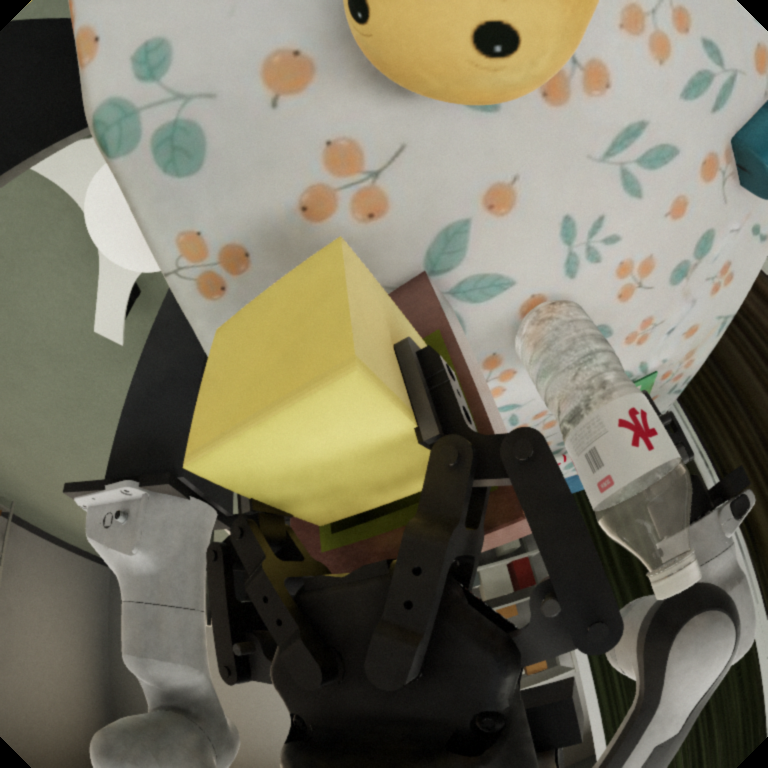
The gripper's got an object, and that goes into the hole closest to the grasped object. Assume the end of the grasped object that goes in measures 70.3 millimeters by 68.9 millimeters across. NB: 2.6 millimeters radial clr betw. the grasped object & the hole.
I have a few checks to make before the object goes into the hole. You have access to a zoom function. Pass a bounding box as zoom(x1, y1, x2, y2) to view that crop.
zoom(210, 190, 600, 580)
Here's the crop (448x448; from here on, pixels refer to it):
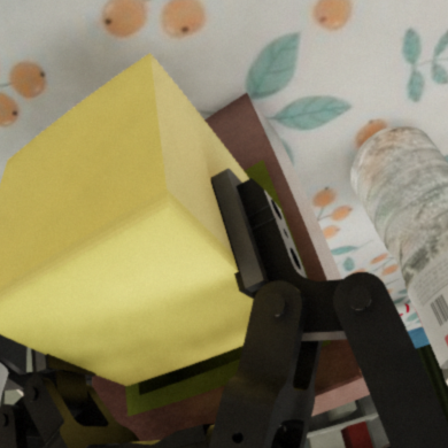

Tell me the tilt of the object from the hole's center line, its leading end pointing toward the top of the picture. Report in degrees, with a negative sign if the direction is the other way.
-4

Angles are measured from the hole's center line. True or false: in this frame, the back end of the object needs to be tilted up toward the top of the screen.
False

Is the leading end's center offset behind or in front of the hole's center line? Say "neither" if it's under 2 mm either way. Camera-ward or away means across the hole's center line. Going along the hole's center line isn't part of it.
In front

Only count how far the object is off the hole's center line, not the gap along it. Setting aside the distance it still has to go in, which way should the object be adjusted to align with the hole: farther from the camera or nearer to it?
Farther
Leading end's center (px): [191, 280]
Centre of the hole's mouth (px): [197, 286]
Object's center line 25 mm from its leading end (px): [152, 251]
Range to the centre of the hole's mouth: 17.4 cm
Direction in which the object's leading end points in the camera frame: [0.53, 0.51, 0.68]
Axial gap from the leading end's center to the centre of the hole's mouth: 1.07 cm
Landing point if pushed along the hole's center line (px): [206, 289]
